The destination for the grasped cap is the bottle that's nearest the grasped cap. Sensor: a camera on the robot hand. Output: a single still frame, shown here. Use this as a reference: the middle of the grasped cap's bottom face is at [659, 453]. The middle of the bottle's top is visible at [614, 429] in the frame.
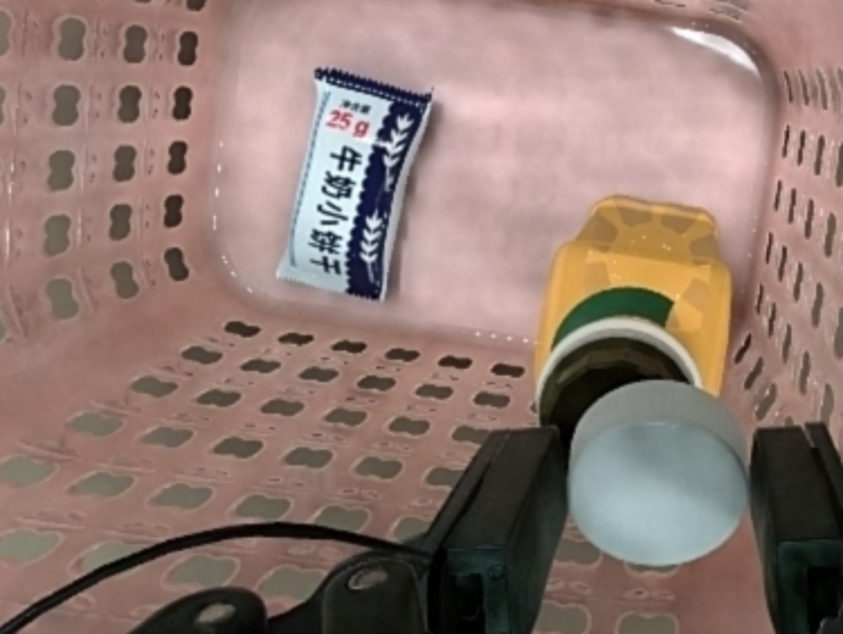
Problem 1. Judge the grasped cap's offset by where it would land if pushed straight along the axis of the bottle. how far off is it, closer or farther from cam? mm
farther, 1.1 mm

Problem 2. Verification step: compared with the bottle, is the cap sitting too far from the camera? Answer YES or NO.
YES

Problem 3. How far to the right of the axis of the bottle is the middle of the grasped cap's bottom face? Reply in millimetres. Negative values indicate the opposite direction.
10.9

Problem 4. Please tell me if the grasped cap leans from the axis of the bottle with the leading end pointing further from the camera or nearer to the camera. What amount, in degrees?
nearer, 13°

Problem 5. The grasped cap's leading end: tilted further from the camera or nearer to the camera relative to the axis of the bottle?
nearer
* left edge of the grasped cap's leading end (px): [571, 444]
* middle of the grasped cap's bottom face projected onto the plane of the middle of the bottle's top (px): [660, 440]
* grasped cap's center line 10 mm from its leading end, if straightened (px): [657, 478]
